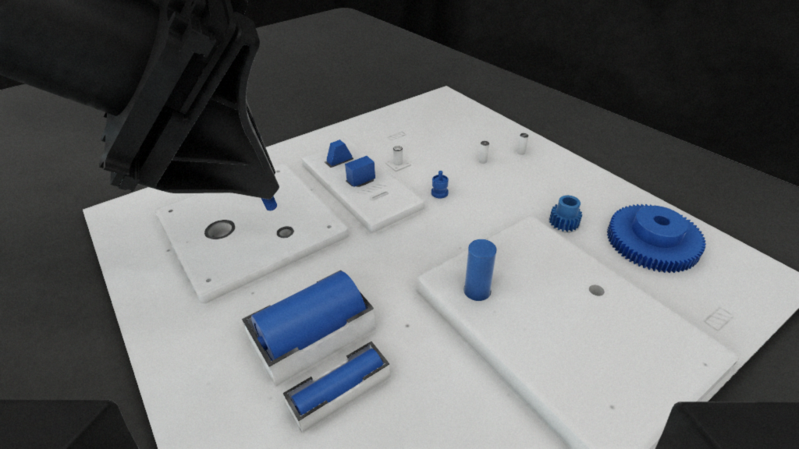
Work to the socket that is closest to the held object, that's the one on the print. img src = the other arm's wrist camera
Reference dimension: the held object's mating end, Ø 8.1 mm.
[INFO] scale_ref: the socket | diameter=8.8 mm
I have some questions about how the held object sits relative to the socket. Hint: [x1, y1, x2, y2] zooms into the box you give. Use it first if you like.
[230, 160, 330, 260]
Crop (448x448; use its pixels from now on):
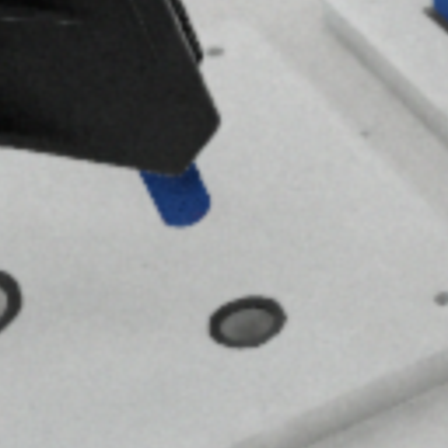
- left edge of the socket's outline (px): (219,328)
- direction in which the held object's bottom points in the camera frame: [0.07, 0.61, 0.79]
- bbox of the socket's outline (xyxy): [219, 304, 274, 339]

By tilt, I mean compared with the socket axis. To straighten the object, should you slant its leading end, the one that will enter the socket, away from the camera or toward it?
toward

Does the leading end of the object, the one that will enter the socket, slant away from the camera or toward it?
away
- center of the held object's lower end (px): (185,208)
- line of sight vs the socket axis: 50°
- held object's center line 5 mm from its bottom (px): (176,187)
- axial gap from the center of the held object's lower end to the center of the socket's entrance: 26.2 mm
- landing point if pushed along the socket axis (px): (217,334)
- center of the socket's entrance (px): (246,321)
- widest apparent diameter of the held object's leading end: 54 px
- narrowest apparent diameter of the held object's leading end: 38 px
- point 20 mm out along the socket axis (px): (224,227)
